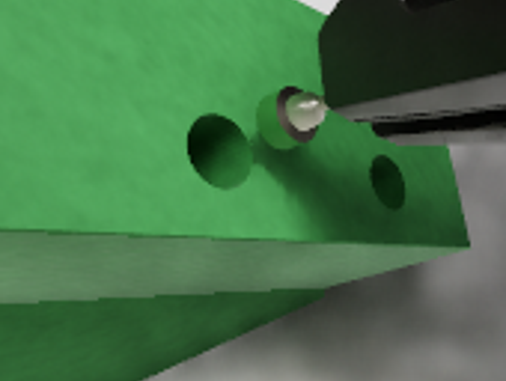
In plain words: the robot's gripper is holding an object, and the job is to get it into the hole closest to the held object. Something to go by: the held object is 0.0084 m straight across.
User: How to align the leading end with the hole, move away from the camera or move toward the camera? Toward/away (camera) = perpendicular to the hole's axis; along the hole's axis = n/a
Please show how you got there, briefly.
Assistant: Leading end at (278, 122), hole at (221, 151)
Gap along the axis ≈ 5.4 mm
Pushed straight in, it lands at (253, 134)
Its miss has a component of 36.5 px away from the camera
Scale that way ≈ 5.05 px/mm
Offset = 36.5 / 5.05 = 7.2 mm
So: Toward

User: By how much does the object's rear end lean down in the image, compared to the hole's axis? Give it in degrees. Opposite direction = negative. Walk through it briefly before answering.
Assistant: Leading end at (278, 122)
10 mm back along its center line: (329, 100)
If it were straight, that would be at (328, 97)
The difference has a component of 3.3 px down in the image
At about 7.31 px/mm, that's 3.3 / 7.31 = 0.5 mm
Its rear end leans asin(0.5 / 10) = 3° that way, so its leading end points up in the image
So: 3
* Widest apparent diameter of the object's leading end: 57 px
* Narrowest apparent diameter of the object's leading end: 39 px
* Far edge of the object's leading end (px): (295, 113)
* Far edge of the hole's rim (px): (246, 138)
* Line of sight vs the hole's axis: 43 degrees
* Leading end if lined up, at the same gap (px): (246, 138)
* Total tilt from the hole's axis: 3 degrees
